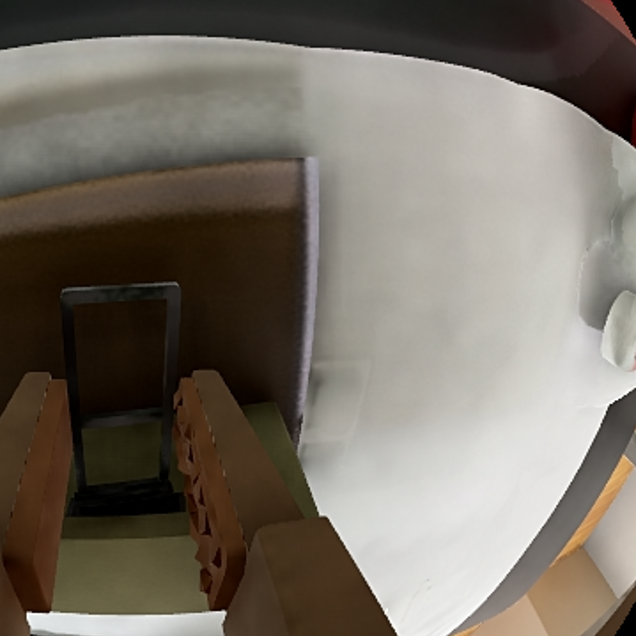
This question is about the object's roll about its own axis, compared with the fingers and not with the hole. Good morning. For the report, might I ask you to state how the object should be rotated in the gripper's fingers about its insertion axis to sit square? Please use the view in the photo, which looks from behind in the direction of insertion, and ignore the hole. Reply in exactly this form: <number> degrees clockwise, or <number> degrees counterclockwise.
9 degrees clockwise
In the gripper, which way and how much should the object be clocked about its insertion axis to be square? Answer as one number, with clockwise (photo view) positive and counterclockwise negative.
9°
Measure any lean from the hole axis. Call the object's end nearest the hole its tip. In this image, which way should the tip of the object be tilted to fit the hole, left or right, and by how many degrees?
Right, 9 degrees
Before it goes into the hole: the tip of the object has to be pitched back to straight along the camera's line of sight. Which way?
Toward the lens
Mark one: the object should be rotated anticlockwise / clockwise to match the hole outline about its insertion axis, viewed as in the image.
clockwise
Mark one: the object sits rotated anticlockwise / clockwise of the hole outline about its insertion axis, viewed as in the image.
anticlockwise
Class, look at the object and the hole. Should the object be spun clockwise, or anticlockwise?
clockwise
